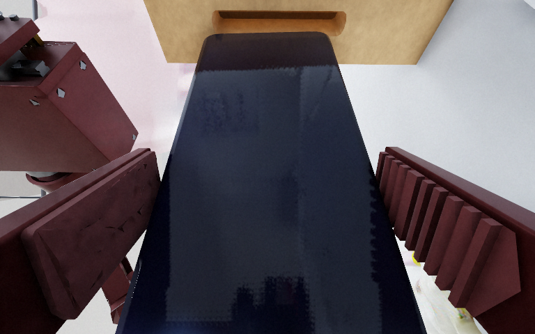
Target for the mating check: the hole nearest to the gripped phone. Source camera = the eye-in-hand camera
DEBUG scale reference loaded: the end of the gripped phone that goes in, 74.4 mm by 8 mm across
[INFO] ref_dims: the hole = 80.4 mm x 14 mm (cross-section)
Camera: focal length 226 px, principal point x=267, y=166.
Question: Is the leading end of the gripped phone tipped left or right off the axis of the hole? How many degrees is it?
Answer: Left, 1 deg

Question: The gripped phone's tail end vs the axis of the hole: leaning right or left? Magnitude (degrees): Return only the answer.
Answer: Right, 1 deg

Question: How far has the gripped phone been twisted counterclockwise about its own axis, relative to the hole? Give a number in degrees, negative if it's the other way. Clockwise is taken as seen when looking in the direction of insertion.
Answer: 1

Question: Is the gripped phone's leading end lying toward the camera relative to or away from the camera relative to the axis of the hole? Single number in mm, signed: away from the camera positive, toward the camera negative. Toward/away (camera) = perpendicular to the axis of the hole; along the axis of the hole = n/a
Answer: 5.1
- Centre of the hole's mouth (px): x=278, y=23
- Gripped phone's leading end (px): x=266, y=37
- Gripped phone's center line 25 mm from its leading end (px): x=266, y=59
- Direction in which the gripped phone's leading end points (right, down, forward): [-0.01, -0.82, 0.57]
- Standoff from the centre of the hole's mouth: 5.1 mm
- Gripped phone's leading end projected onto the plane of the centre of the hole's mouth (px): x=266, y=33
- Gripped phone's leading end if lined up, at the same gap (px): x=279, y=27
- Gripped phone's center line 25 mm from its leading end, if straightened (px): x=265, y=60
